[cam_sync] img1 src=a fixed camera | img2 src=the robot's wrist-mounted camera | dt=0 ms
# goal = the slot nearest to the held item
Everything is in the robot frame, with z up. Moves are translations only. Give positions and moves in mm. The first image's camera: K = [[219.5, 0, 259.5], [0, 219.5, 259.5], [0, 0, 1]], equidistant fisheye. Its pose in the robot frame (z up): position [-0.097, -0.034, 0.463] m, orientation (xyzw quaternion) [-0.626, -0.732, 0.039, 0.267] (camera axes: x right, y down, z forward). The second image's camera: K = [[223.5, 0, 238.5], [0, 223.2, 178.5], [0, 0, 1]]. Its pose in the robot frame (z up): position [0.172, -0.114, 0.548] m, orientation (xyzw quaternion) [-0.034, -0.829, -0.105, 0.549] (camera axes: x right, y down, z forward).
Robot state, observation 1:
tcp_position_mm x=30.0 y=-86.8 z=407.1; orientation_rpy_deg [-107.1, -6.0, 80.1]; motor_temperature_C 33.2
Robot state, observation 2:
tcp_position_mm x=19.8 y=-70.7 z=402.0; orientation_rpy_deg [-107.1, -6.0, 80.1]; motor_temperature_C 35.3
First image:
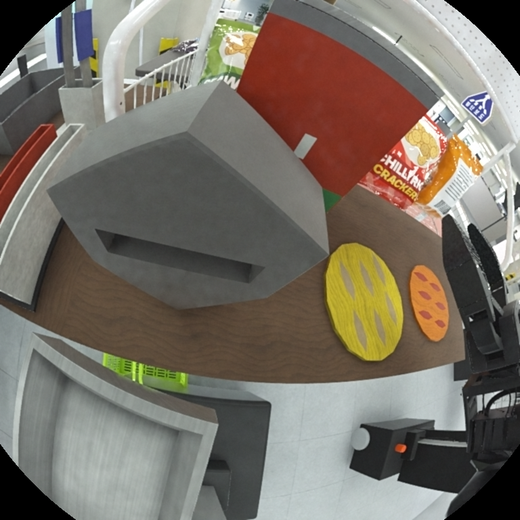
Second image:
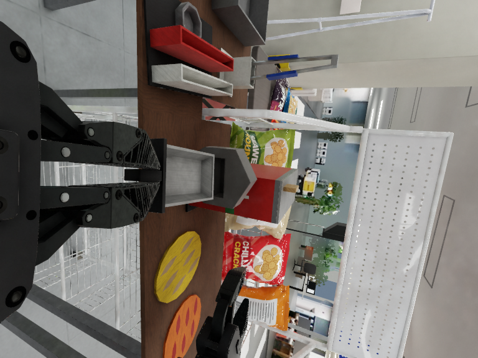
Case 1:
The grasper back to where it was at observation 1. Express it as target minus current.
x=10.2 y=-16.1 z=5.1
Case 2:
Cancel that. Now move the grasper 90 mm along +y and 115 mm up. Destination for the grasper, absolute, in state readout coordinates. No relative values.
x=19.8 y=19.3 z=517.0
